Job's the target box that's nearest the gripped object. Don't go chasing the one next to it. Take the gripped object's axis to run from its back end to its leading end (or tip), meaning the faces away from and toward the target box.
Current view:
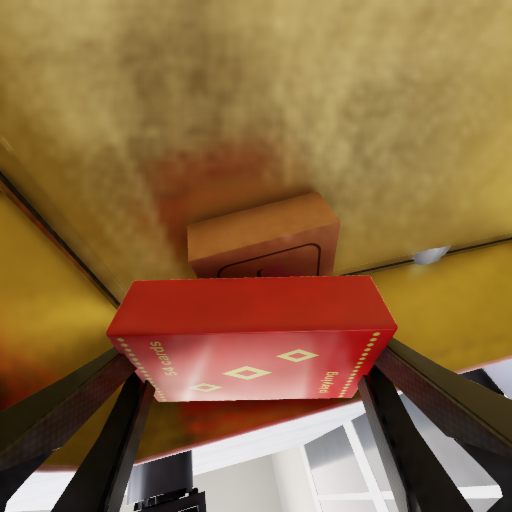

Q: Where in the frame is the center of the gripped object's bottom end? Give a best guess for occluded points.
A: (253, 320)
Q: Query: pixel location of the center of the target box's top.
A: (273, 286)
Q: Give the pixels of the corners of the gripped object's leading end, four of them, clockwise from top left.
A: (132, 278), (370, 273), (338, 350), (170, 353)
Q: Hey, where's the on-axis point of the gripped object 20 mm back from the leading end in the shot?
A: (253, 367)
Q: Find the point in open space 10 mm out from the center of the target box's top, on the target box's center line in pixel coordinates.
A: (279, 304)
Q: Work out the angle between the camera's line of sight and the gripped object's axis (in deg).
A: 56 degrees
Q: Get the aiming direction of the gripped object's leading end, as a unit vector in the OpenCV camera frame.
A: [-0.01, -0.64, 0.76]
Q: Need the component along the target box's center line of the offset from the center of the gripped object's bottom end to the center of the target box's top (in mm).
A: 12 mm
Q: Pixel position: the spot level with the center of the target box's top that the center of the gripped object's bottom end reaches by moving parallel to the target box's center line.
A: (247, 297)
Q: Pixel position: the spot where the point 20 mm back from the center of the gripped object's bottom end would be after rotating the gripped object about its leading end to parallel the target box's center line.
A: (264, 368)
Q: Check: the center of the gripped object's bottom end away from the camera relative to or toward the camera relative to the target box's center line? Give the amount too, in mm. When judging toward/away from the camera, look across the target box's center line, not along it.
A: Away, 2 mm
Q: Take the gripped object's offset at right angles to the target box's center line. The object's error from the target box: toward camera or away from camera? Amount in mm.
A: Away from camera, 2 mm.
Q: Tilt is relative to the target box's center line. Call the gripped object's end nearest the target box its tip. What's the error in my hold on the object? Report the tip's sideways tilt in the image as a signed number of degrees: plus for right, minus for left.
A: 11°
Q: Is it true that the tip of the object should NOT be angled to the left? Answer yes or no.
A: no
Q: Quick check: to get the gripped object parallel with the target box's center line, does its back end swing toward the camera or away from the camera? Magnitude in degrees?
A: Away, 8 degrees
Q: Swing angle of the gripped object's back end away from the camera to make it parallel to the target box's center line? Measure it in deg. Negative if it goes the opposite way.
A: 8
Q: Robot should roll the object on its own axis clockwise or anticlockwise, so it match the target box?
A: anticlockwise
